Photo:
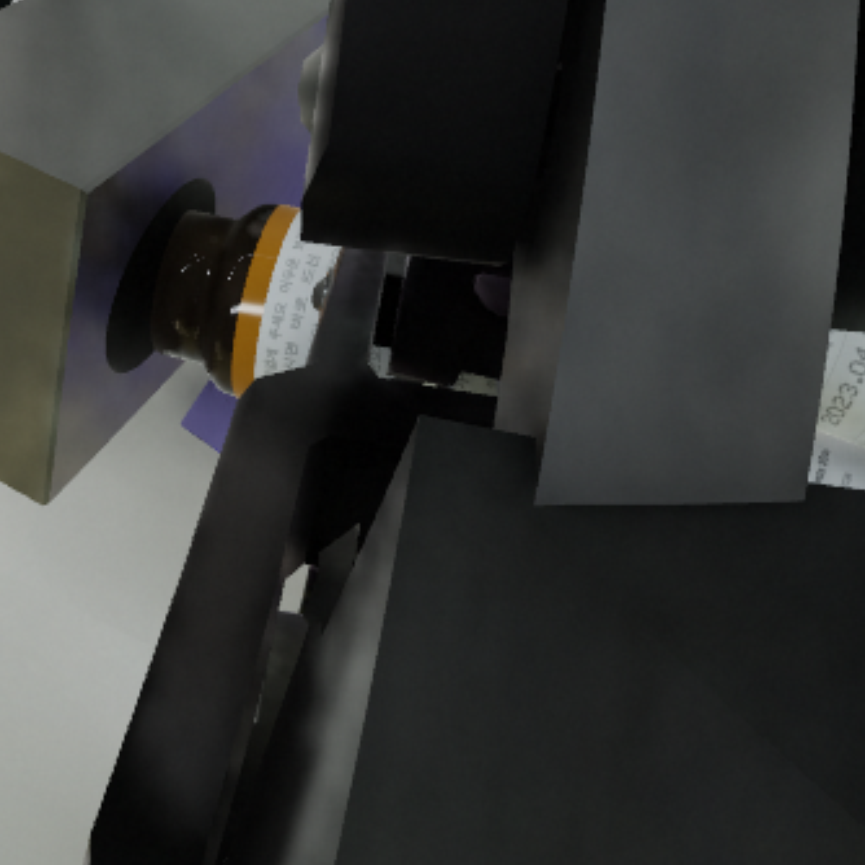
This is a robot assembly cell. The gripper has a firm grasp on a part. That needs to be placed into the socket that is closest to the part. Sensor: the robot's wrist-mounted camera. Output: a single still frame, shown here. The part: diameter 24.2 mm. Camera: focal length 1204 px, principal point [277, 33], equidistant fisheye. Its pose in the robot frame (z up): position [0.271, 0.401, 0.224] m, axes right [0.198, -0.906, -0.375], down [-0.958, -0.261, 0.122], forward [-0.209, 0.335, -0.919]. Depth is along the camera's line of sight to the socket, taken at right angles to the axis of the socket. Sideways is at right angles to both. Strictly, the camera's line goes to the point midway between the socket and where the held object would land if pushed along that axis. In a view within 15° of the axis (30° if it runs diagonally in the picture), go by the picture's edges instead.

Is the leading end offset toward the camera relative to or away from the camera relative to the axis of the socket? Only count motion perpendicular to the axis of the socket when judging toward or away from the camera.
Toward
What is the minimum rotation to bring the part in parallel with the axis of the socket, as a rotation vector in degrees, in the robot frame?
[-8, 1, -9]
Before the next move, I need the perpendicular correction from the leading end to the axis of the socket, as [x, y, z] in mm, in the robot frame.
[-1.3, 0.1, -2.2]
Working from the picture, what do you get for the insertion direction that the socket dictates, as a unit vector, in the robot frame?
[0.08, 1.00, 0.00]
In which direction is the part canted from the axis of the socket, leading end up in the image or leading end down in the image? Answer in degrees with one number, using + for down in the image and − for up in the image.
11
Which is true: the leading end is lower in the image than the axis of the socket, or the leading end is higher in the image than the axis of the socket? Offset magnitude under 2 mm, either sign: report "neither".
neither
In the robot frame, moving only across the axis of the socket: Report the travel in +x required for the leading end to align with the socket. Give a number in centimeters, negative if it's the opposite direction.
-0.1
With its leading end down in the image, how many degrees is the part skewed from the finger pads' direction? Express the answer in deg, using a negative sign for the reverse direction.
0
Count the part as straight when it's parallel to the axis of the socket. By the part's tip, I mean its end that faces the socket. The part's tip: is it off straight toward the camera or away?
Toward, by 3°.
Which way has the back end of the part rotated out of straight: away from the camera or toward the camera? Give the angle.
Away from the camera, 3°
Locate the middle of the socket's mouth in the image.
[163, 276]
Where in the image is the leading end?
[177, 281]
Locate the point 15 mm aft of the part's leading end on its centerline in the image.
[294, 309]
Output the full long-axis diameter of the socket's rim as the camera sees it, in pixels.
212 px
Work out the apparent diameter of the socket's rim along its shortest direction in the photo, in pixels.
70 px
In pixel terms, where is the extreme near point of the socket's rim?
[128, 260]
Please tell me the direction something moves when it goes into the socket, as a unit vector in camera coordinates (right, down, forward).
[-0.89, -0.34, 0.32]
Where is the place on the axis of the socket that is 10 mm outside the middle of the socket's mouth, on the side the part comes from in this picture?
[233, 309]
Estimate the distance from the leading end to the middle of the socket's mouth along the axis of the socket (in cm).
0.3 cm
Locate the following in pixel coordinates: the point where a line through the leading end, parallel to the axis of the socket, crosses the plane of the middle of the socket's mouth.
[157, 272]
